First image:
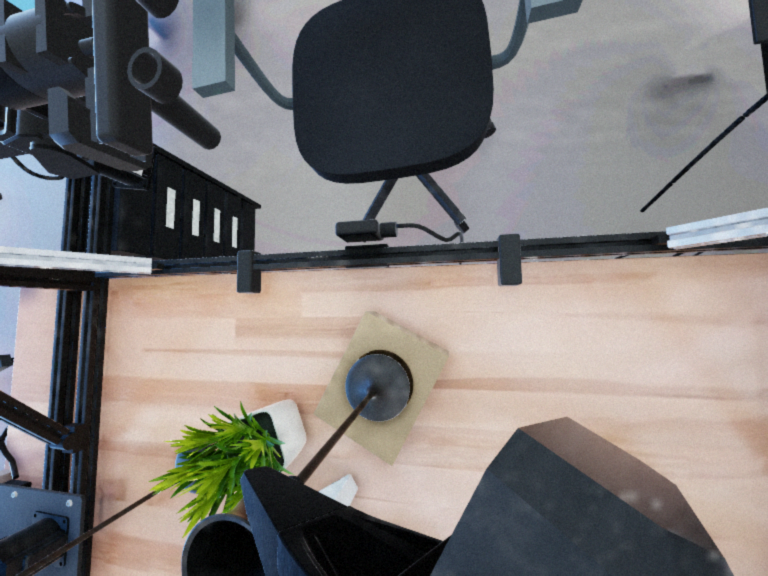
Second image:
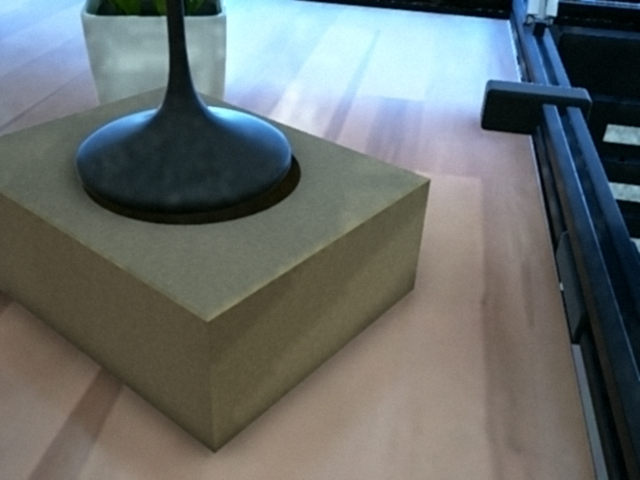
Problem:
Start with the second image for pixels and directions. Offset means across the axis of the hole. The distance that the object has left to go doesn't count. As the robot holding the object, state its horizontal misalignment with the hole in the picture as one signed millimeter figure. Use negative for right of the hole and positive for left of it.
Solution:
+2.2 mm

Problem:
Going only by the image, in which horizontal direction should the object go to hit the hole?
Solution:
Rightward

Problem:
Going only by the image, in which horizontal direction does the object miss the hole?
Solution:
Leftward

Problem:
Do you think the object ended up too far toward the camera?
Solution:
No

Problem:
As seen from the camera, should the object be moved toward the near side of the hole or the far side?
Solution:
near
